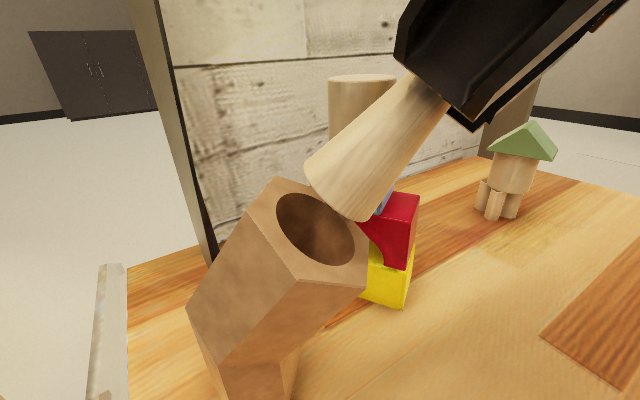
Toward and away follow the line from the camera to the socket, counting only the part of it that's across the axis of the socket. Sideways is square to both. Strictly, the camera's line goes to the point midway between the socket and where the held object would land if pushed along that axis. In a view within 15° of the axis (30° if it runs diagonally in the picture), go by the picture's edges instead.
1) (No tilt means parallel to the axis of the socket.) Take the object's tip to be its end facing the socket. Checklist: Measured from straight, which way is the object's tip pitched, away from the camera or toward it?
The tip is pitched 5° toward the camera.
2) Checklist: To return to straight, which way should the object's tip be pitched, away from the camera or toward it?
The tip should be pitched 5° away from the camera.
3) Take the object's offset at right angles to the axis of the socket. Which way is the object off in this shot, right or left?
It's off to the left.
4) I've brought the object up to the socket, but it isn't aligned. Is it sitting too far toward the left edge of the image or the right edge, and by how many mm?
The left edge, 2.3 mm
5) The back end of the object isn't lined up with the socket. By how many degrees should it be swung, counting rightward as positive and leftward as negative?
-3°
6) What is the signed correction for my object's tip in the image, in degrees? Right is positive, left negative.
3°
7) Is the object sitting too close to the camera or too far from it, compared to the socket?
Too far
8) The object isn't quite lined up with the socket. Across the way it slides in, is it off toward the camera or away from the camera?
away
